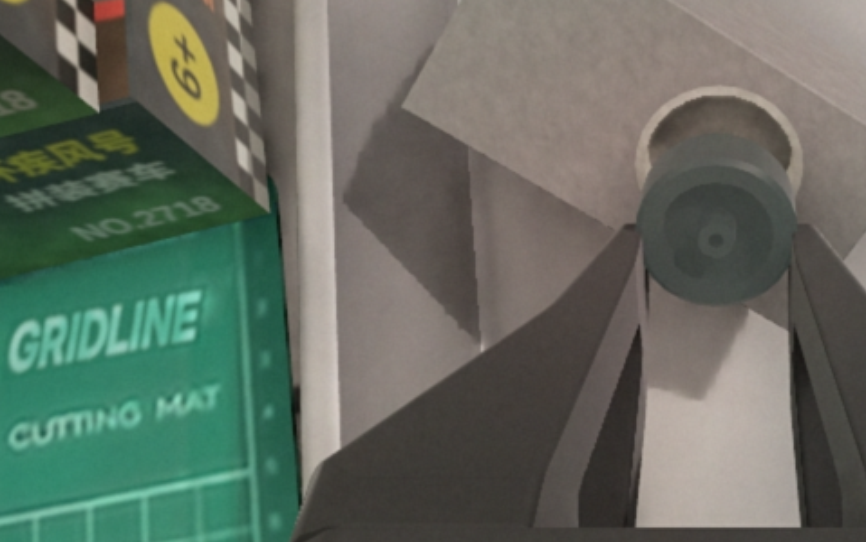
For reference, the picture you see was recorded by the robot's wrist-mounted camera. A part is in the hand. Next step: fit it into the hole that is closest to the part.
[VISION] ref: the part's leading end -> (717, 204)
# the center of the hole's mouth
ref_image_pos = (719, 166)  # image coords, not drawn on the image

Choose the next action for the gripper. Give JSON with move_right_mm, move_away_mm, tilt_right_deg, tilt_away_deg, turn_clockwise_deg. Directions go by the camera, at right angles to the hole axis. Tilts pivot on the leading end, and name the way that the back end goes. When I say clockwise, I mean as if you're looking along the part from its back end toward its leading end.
{"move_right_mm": 0.0, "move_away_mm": 0.0, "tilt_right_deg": 0, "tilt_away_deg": 2, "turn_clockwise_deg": 0}
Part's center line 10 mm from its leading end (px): (716, 233)
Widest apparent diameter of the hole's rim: 149 px
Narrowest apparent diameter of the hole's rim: 137 px
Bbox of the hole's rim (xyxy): [645, 95, 793, 233]
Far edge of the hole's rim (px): (716, 233)
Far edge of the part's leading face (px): (714, 274)
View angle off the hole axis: 22°
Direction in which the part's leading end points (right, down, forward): [0.02, -0.42, 0.91]
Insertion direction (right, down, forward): [0.02, -0.44, 0.90]
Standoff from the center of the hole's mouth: 14 mm
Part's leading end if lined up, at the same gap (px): (717, 204)
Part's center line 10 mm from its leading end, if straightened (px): (716, 235)
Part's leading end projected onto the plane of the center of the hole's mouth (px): (719, 165)
